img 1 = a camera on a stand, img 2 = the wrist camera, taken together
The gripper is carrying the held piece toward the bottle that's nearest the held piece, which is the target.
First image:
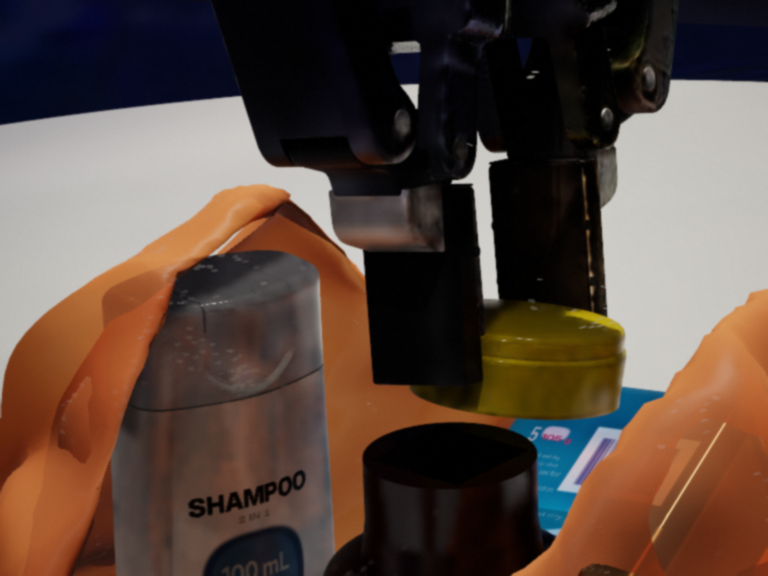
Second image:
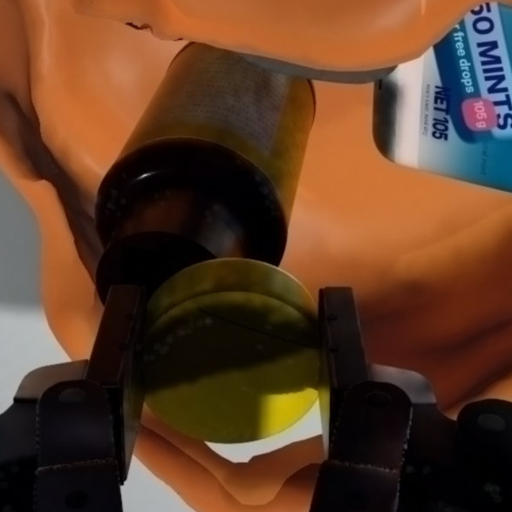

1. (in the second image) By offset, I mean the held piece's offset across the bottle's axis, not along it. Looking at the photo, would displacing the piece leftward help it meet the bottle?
Yes
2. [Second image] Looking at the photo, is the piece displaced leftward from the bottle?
No
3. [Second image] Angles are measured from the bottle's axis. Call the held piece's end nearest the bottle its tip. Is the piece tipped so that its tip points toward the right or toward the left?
Its tip points toward the left.
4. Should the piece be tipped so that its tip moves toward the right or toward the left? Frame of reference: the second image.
Its tip should move toward the right.
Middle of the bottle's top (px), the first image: (449, 454)
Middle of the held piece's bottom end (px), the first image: (514, 395)
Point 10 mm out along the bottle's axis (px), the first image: (448, 405)
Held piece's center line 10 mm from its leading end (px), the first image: (518, 343)
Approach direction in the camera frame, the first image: [0.03, 0.94, 0.33]
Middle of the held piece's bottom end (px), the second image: (231, 330)
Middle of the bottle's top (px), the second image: (164, 290)
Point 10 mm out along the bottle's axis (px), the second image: (153, 318)
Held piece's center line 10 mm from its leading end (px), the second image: (231, 361)
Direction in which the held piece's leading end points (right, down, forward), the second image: [-0.05, -0.46, 0.89]
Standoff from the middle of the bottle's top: 7 mm
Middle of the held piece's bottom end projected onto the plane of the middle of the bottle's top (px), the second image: (236, 310)
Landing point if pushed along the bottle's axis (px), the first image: (514, 429)
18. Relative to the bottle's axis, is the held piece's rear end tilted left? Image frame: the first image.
No
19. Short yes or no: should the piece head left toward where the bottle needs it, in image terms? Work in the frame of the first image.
Yes
